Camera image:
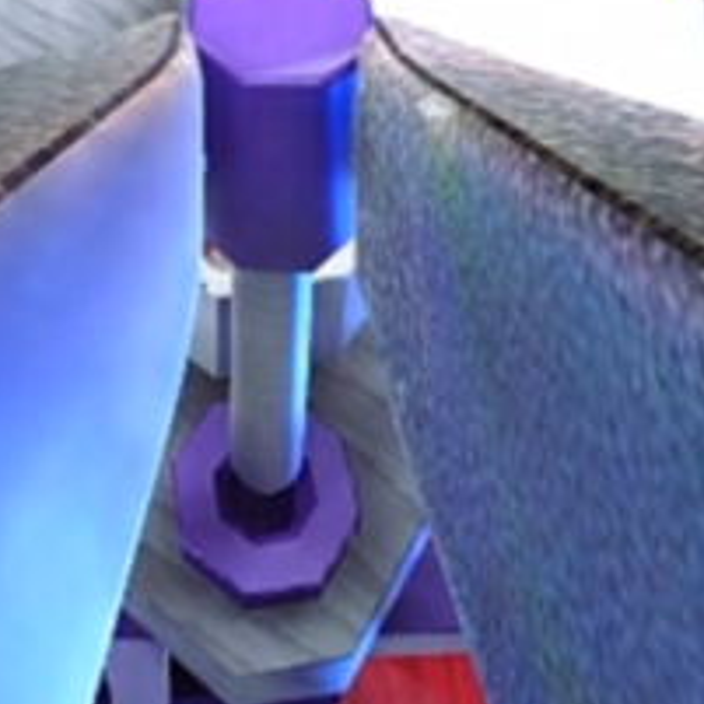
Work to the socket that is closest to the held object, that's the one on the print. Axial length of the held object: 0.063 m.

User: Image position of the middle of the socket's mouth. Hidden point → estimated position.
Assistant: [264, 488]
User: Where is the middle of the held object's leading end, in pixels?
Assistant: [265, 474]
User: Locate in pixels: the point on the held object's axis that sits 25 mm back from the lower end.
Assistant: [270, 323]
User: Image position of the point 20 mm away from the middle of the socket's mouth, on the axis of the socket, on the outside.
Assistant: [270, 397]
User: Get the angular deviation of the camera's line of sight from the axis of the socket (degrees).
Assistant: 21
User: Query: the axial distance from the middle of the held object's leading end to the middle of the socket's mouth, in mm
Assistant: 1.9
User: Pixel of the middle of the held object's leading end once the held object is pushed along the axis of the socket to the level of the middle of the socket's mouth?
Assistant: [264, 482]
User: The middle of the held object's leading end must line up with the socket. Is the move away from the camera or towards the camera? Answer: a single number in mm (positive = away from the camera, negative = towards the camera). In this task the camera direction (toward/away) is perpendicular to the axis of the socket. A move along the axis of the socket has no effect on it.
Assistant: -0.5
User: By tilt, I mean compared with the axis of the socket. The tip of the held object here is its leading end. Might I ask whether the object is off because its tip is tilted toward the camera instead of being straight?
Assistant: Yes
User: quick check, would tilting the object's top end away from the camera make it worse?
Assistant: yes
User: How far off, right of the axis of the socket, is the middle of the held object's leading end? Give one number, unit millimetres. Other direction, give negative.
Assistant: -0.1
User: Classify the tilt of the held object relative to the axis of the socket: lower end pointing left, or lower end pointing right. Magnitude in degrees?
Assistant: 1° right
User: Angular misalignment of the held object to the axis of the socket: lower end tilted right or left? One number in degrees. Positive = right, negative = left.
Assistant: +1
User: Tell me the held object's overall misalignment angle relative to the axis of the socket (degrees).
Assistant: 7
